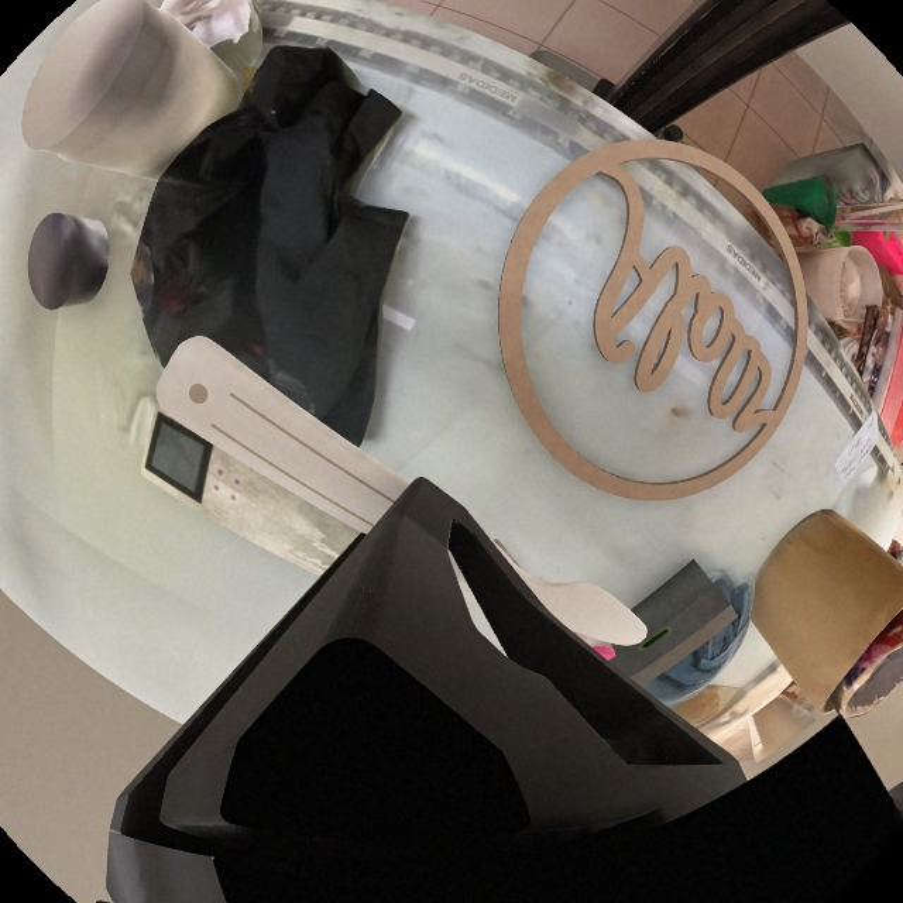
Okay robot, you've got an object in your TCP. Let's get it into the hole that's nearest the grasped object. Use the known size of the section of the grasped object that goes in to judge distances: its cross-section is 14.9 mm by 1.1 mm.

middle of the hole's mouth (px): x=655, y=638
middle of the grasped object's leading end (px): x=641, y=639
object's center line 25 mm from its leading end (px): x=620, y=628
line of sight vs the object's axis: 24°
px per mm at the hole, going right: 1.8
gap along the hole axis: 34.4 mm
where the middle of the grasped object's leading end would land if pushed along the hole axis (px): x=664, y=652
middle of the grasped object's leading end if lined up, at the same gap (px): x=631, y=624
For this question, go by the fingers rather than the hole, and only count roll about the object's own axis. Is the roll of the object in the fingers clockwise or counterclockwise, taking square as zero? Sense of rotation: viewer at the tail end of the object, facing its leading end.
counterclockwise
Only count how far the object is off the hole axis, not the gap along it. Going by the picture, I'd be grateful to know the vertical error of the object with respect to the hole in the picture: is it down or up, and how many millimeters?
Down, 9.2 mm
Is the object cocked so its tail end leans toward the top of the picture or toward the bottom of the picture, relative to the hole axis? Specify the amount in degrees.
1° down
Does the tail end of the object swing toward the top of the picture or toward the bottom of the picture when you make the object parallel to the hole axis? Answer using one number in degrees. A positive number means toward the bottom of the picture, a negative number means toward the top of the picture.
-1
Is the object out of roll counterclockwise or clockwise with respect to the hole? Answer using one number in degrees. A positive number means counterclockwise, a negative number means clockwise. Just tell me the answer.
6
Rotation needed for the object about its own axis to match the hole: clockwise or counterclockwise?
clockwise
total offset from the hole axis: 9.6 mm
